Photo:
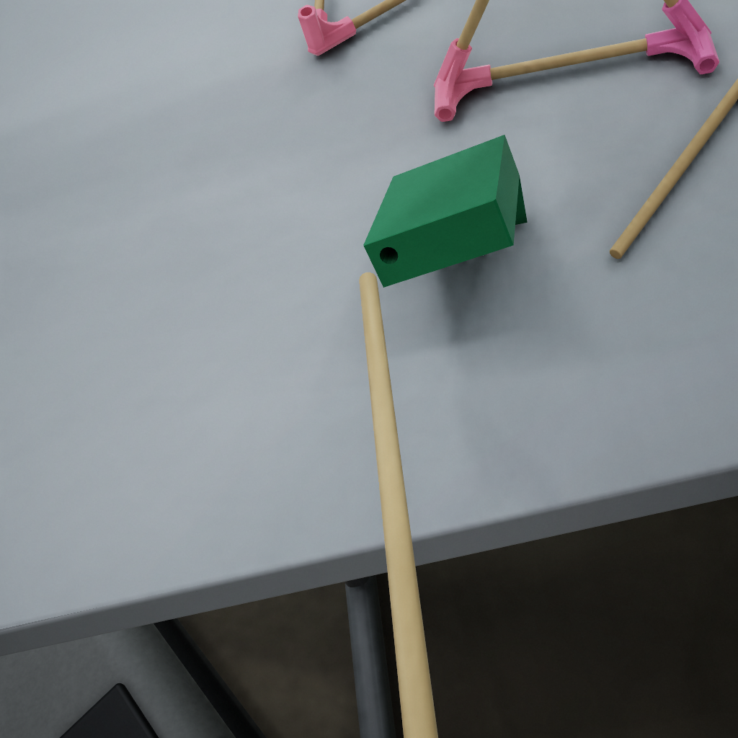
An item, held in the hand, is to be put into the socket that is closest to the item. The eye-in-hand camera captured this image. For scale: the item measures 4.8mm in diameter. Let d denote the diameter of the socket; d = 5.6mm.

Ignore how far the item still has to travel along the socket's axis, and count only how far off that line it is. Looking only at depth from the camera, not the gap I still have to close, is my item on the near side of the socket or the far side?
It's on the near side.
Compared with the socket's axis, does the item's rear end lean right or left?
Right
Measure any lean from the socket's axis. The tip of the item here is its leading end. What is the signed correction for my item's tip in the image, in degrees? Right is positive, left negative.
14°
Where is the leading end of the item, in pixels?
(367, 279)
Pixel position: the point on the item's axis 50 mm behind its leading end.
(381, 395)
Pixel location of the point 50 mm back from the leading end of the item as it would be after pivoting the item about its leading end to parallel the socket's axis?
(326, 385)
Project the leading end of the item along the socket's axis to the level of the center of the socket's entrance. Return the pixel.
(387, 229)
